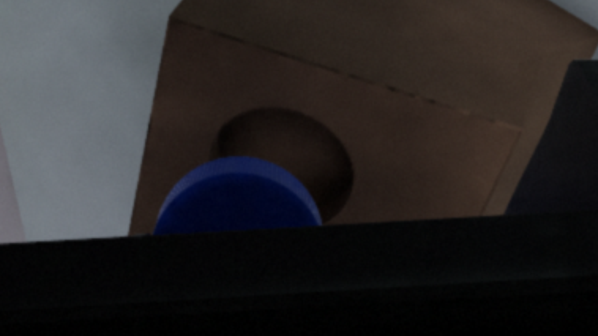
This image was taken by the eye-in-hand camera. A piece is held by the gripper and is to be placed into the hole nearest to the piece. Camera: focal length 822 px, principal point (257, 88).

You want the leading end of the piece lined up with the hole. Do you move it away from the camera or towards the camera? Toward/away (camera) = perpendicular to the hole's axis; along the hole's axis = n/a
Away

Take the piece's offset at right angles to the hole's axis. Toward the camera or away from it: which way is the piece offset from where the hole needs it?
Toward
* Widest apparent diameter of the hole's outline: 148 px
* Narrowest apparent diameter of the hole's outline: 119 px

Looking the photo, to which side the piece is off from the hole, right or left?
Left
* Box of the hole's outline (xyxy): [209, 107, 353, 230]
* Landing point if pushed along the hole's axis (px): (278, 139)
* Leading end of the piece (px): (239, 237)

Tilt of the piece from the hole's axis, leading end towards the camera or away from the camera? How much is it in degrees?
24° away

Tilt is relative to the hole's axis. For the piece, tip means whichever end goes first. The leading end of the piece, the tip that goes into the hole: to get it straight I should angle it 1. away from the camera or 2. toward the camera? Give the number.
2
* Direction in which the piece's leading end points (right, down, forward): [0.01, -0.13, 0.99]
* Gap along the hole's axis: 34.3 mm
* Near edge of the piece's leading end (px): (265, 159)

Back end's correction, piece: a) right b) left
b

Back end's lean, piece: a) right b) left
a
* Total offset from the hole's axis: 8.5 mm
